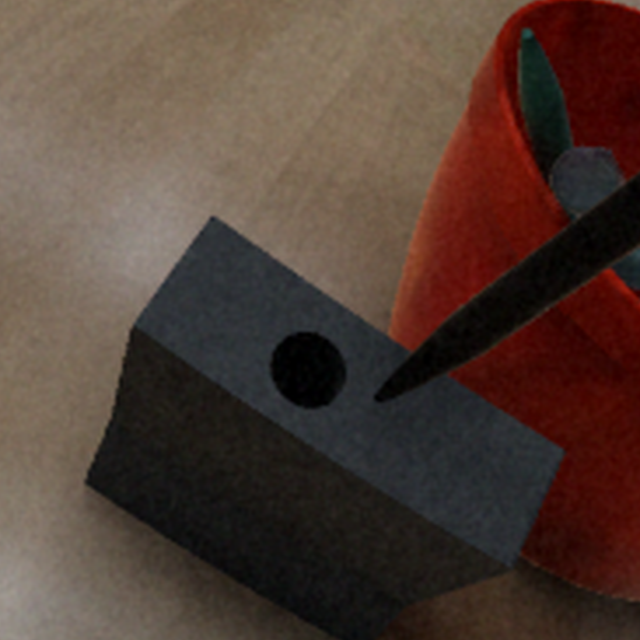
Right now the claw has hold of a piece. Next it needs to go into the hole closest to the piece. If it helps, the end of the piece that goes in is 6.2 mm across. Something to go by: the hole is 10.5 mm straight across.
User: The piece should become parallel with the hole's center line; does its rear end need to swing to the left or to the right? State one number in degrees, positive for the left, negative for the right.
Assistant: 12
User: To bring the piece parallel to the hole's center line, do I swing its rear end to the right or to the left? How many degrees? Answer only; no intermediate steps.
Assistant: left, 12 degrees
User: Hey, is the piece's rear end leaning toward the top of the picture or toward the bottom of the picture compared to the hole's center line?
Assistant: up
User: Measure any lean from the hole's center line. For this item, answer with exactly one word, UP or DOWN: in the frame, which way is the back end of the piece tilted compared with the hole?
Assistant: UP
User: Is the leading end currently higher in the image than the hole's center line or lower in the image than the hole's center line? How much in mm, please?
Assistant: lower, 2 mm
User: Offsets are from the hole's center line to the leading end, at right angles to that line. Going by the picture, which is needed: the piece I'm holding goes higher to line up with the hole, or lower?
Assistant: higher
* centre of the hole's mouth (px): (308, 369)
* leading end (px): (379, 397)
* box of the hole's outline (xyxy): [270, 332, 346, 408]
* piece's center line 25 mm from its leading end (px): (486, 320)
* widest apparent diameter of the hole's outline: 80 px
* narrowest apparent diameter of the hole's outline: 72 px
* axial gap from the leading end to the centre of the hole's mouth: 2 mm
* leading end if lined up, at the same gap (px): (312, 364)
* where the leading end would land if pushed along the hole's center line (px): (374, 402)
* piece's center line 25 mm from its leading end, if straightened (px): (442, 338)
